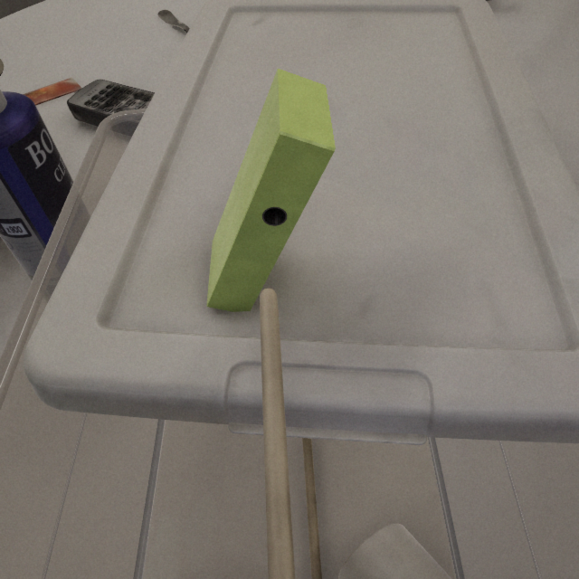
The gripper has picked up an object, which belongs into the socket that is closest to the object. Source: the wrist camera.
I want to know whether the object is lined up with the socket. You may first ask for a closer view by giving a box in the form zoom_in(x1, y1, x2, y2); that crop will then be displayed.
zoom_in(120, 120, 380, 380)
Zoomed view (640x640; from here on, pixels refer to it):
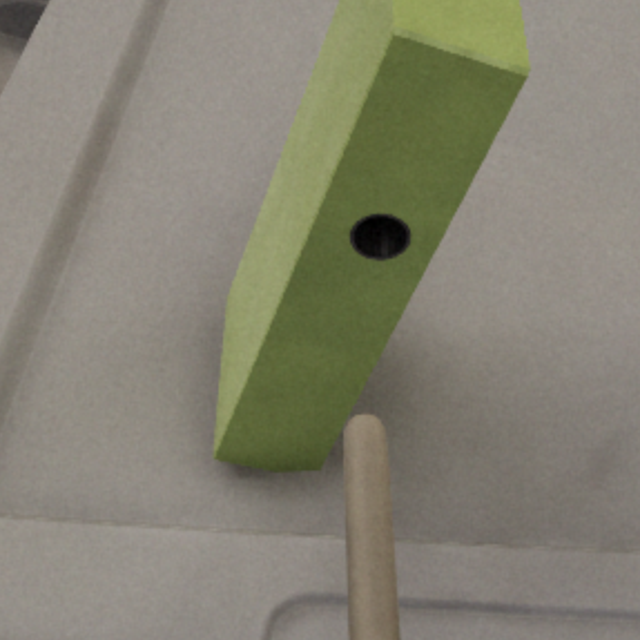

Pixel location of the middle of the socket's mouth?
(380, 237)

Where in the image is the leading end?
(364, 423)

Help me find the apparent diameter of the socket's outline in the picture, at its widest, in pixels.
54 px

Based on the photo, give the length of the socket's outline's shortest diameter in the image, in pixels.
40 px

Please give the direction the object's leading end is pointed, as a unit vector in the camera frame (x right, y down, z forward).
[-0.06, -0.80, 0.60]

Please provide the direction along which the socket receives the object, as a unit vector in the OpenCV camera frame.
[-0.03, -0.76, 0.65]

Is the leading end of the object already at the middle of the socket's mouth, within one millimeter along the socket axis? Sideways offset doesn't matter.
No

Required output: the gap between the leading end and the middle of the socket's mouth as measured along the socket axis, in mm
28.2 mm

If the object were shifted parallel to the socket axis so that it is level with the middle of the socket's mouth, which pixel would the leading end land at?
(362, 237)

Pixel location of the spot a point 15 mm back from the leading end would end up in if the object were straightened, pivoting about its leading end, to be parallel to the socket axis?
(365, 545)

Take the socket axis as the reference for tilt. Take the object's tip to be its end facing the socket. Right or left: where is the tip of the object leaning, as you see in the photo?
left

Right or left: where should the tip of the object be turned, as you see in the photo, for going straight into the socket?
right

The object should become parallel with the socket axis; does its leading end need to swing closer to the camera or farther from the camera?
Farther

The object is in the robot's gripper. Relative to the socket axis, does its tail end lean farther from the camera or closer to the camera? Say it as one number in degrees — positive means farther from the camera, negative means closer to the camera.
3

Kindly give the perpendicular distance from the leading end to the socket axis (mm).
2.0 mm
